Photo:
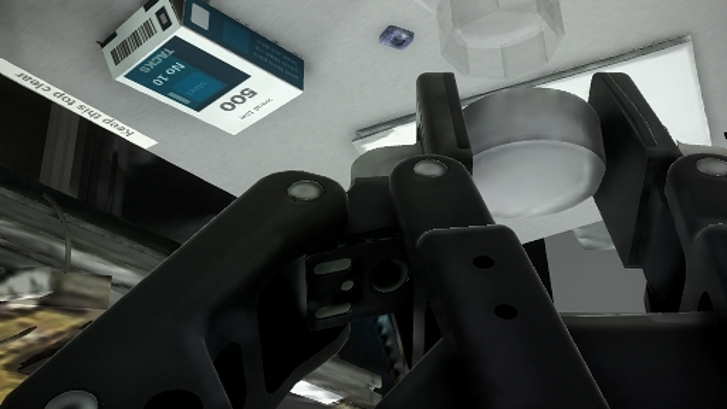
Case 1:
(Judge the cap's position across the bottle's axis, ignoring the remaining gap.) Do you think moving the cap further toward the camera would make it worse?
No
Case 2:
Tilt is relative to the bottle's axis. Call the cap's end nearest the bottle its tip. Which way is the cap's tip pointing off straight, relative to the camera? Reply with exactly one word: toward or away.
away
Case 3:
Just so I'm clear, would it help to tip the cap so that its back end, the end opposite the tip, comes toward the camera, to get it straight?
No
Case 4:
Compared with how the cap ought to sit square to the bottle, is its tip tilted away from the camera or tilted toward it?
Away from the camera
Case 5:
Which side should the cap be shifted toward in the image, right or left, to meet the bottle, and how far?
Left, 2 mm
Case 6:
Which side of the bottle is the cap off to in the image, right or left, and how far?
Right, 2 mm
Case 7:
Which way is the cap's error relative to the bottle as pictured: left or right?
Right
